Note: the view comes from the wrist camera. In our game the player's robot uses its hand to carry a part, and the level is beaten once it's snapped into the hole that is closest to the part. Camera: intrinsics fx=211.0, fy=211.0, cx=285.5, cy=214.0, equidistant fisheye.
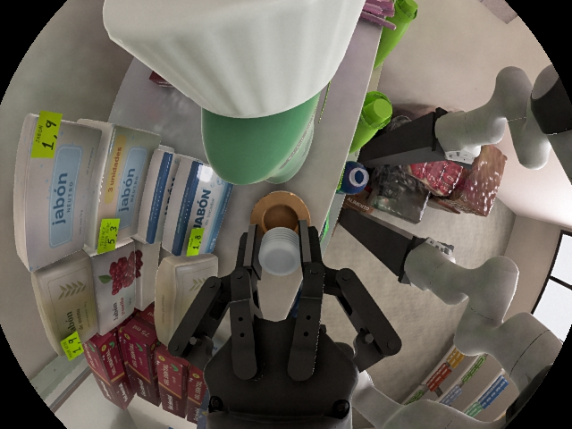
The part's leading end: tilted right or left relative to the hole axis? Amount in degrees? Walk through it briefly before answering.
Leading end at [281, 244]
20 mm back along its center line: [279, 259]
If it were straight, that would be at [279, 252]
The difference has a component of 0.8 px left
At about 1.46 px/mm, that's 0.8 / 1.46 = 0.5 mm
Its back end leans asin(0.5 / 20) = 1° that way, so its leading end points right
Final answer: Right, 1°

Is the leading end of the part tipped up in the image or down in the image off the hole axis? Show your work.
Leading end at [281, 244]
20 mm back along its center line: [279, 259]
If it were straight, that would be at [279, 252]
The difference has a component of 6.7 px down in the image
At about 1.37 px/mm, that's 6.7 / 1.37 = 4.9 mm
Its back end leans asin(4.9 / 20) = 14° that way, so its leading end points up in the image
Final answer: Up

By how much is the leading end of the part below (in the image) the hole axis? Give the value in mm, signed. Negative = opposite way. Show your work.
Leading end at [281, 244], hole at [280, 222]
Gap along the axis ≈ 17.0 mm
Pushed straight in, it lands at [281, 238]
Its miss has a component of 15.9 px down in the image
Scale that way ≈ 1.16 px/mm
Offset = 15.9 / 1.16 = 13.7 mm
Final answer: +13.7

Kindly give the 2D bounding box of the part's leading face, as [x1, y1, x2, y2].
[261, 226, 300, 260]

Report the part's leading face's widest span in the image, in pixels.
39 px

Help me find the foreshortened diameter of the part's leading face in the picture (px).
33 px

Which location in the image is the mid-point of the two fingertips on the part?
[279, 235]

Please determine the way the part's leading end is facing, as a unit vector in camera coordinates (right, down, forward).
[0.04, -0.39, 0.92]

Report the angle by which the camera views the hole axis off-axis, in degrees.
11°

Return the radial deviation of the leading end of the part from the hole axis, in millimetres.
13.8 mm
